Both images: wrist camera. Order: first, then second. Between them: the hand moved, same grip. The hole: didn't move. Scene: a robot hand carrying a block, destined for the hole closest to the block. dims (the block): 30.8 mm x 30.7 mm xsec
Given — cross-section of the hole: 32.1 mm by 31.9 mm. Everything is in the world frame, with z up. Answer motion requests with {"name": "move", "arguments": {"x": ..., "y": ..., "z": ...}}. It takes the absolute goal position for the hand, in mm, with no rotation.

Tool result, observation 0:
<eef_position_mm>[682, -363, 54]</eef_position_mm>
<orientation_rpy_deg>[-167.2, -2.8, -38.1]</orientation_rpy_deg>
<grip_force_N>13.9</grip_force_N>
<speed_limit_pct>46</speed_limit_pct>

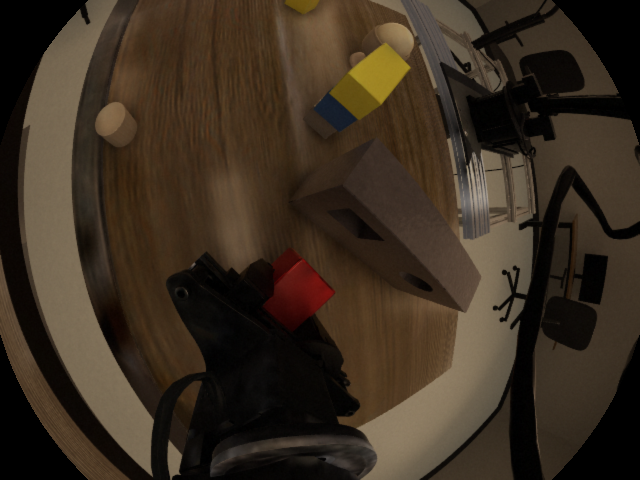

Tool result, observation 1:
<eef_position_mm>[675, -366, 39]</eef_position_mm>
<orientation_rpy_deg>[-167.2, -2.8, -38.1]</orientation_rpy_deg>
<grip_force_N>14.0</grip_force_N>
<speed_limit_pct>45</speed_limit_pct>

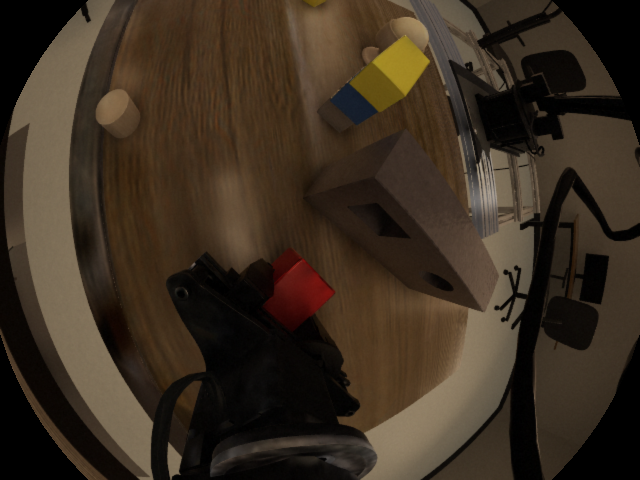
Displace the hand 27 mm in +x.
{"name": "move", "arguments": {"x": 702, "y": -366, "z": 39}}
